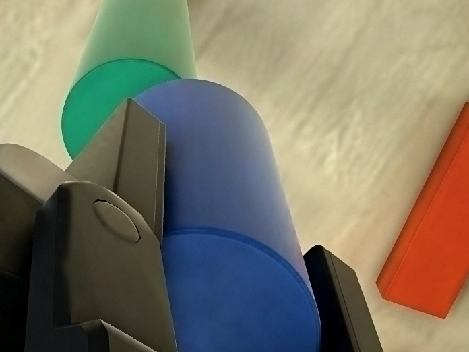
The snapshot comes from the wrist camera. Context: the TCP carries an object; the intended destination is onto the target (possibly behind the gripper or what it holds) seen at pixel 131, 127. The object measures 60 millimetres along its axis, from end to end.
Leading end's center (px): (188, 156)
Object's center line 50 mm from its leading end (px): (193, 300)
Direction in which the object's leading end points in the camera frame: [0.04, -0.34, 0.94]
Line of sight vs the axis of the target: 20°
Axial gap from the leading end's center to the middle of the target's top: 26 mm

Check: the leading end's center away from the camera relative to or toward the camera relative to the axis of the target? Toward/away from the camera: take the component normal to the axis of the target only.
Toward
